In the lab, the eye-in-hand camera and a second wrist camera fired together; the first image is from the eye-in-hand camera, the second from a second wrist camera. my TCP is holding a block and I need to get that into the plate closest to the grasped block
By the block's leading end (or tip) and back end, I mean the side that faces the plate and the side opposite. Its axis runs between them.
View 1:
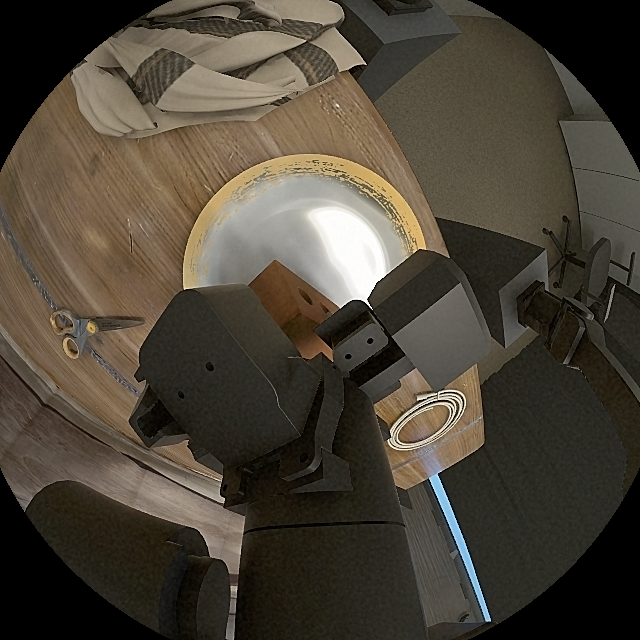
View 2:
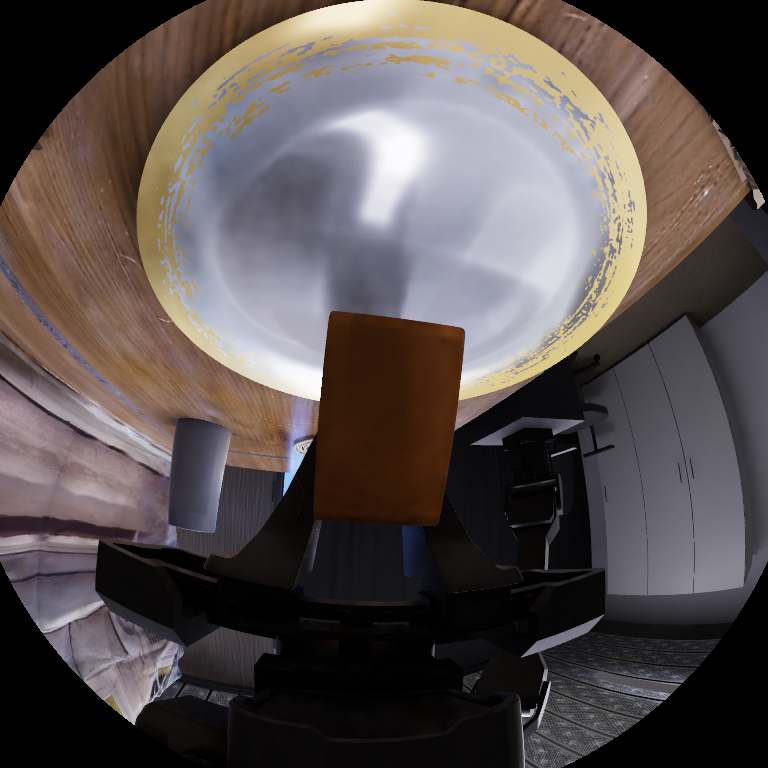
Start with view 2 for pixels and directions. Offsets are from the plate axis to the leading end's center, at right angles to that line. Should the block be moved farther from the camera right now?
Yes
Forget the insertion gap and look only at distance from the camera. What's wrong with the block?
Too close to the camera.
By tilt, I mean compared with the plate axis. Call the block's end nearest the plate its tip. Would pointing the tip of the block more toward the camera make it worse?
Yes
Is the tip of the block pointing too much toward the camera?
Yes
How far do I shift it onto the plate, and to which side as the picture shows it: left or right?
7 mm to the right
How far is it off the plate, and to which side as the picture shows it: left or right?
7 mm to the left
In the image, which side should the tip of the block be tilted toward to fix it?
Left
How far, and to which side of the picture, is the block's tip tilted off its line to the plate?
7° to the right
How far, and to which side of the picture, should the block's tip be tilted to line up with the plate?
7° to the left
